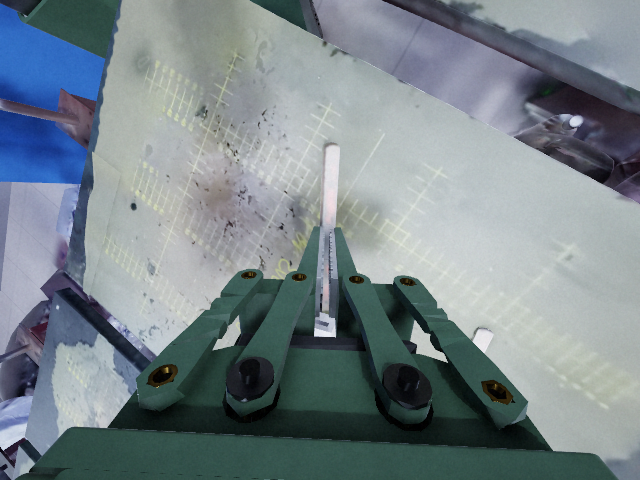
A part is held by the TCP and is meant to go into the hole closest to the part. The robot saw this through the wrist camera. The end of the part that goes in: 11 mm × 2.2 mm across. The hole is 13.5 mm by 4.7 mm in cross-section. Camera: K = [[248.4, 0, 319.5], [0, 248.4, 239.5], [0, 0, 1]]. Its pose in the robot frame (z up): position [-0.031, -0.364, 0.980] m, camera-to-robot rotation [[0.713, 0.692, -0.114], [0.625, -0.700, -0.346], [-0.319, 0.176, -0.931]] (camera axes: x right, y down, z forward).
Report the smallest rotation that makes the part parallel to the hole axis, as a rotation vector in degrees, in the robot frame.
[1, 1, 0]
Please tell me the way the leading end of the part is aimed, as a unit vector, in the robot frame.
[0.57, -0.80, -0.18]
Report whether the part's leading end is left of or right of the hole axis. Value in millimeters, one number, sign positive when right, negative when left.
1.8
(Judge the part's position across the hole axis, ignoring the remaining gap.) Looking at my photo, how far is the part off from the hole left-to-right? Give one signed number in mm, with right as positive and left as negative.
+1.8 mm
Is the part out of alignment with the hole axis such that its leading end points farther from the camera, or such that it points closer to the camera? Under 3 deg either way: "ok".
ok
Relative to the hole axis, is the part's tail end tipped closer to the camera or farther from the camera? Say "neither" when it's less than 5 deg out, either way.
neither
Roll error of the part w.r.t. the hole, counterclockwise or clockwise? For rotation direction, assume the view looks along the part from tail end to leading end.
counterclockwise
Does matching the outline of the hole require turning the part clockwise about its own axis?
yes
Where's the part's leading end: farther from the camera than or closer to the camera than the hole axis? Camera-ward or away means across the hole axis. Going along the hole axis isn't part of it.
closer
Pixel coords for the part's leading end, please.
(323, 310)
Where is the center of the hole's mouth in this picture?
(320, 322)
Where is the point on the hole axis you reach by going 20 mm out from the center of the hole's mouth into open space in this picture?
(321, 303)
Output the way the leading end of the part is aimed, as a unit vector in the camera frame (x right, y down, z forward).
[-0.03, 0.92, 0.38]
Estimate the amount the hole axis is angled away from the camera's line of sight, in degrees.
48 deg
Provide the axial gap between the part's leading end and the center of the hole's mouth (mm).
16.4 mm
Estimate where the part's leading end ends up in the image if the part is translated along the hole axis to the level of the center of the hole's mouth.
(322, 326)
